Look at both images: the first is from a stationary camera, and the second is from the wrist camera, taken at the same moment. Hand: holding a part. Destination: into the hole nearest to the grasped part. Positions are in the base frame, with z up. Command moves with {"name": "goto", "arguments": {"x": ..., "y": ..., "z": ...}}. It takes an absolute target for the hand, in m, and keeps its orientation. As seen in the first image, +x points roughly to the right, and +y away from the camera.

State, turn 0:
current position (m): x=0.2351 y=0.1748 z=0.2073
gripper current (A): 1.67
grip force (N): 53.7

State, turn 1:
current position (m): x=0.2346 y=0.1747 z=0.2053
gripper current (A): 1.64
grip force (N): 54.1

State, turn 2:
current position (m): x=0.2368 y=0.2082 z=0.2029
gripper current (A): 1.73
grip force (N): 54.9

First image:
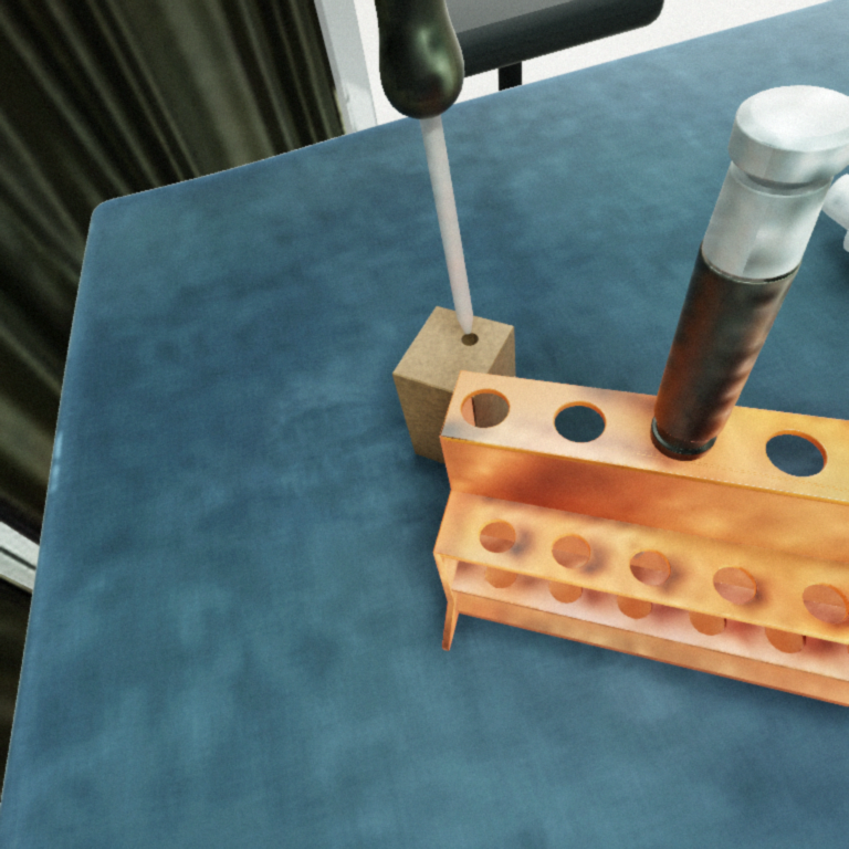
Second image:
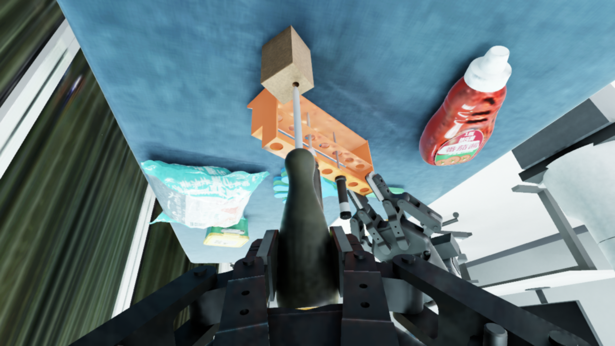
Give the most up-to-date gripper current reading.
1.73 A

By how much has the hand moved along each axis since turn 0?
x=0.0017 y=0.0334 z=-0.0044

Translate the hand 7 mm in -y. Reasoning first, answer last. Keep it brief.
Now at x=0.2368 y=0.2082 z=0.2029
Move by x=0.0000 y=-0.0070 z=0.0000
x: 0.2368 + 0.0000 = 0.2368
y: 0.2082 - 0.0070 = 0.2012
z: 0.2029 + 0.0000 = 0.2029
=> {"name": "goto", "arguments": {"x": 0.2368, "y": 0.2012, "z": 0.2029}}

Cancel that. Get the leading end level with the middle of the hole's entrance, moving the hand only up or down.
{"name": "goto", "arguments": {"x": 0.2368, "y": 0.2082, "z": 0.1989}}
